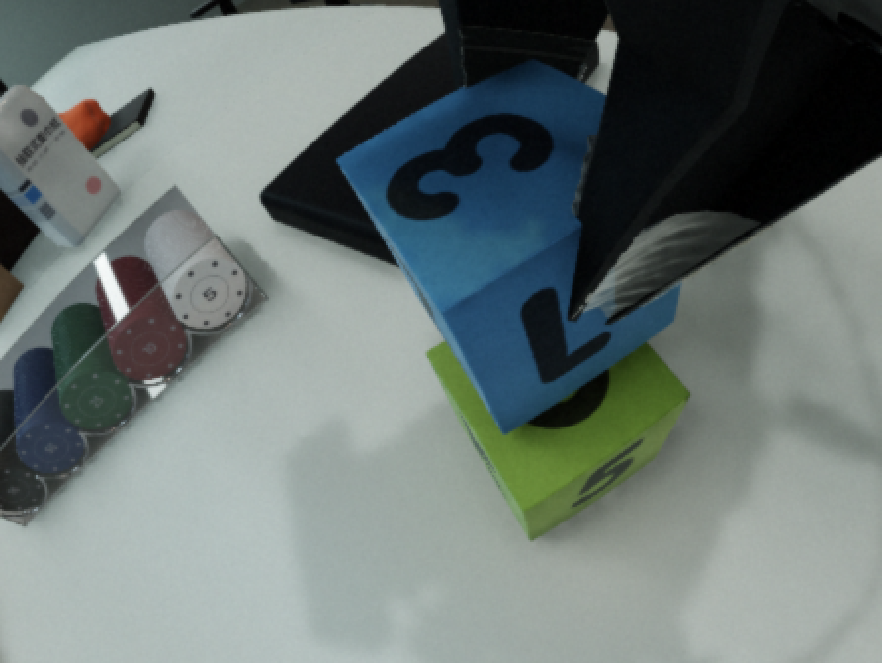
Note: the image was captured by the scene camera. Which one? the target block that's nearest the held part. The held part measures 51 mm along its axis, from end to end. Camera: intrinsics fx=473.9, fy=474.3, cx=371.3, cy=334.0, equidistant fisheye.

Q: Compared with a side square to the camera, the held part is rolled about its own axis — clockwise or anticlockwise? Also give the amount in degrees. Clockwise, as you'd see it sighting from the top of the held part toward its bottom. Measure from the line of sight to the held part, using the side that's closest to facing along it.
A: 24 degrees anticlockwise
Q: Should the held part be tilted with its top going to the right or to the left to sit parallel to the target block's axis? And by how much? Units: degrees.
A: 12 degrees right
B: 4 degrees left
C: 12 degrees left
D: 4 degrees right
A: D
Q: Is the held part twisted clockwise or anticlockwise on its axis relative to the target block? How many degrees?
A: 2 degrees clockwise
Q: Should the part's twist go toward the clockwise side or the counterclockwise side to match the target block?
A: counterclockwise
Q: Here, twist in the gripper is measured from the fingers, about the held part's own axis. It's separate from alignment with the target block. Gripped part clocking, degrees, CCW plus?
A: +9°
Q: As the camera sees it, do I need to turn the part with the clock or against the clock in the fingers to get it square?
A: with
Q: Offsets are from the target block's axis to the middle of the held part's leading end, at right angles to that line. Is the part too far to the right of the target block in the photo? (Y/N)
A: N
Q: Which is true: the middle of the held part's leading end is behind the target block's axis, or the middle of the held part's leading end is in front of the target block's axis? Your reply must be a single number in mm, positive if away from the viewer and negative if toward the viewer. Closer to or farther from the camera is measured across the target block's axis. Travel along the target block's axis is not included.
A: 16
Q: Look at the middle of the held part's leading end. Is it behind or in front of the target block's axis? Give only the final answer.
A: behind
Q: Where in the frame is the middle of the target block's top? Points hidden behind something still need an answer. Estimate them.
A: [554, 372]
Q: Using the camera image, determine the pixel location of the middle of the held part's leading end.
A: [538, 306]
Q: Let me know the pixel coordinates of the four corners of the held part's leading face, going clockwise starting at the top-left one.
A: [416, 295], [559, 208], [675, 321], [504, 436]
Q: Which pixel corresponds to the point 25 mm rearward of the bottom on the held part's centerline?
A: [523, 241]
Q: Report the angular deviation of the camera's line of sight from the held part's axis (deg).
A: 35
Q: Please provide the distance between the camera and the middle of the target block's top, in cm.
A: 11.9 cm
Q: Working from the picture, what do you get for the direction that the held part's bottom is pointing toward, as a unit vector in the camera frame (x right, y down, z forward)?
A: [0.40, 0.51, 0.76]
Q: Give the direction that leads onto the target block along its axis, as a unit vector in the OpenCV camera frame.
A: [0.34, 0.53, 0.78]
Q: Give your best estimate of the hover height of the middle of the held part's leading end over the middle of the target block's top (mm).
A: 6
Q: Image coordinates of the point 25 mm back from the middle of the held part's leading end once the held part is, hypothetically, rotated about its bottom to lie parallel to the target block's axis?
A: [530, 238]
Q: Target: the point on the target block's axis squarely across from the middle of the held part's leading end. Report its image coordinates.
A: [554, 359]
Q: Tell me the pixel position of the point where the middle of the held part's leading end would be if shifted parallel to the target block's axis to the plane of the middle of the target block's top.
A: [540, 320]
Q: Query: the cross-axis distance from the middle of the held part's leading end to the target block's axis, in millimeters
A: 16
